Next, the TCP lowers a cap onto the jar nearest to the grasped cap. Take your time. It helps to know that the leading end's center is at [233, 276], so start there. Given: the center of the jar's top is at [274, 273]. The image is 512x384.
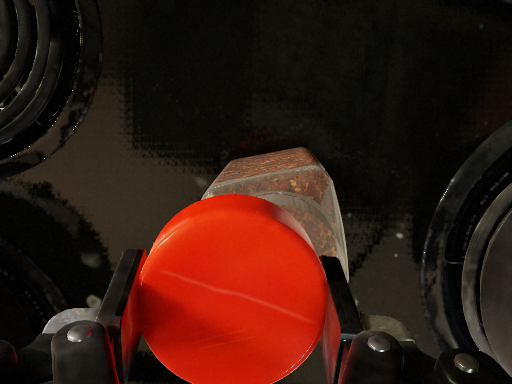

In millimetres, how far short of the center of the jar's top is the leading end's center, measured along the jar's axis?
14.5 mm
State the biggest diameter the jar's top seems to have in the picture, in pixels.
141
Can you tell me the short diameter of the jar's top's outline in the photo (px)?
133
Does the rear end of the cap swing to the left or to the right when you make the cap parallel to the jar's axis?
left
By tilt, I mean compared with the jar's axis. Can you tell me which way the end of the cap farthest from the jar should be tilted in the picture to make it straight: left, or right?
Left
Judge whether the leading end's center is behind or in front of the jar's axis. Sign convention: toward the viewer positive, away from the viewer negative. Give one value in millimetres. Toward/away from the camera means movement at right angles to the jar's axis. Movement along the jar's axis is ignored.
2.3
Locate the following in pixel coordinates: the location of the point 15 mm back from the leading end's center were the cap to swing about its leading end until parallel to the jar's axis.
[228, 294]
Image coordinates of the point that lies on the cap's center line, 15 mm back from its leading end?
[232, 295]
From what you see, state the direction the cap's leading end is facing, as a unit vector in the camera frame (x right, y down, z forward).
[-0.03, -0.20, 0.98]
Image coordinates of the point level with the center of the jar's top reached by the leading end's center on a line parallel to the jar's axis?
[236, 262]
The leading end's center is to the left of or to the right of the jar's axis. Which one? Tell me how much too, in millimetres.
13.8 mm left
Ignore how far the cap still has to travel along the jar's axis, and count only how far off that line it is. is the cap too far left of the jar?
yes
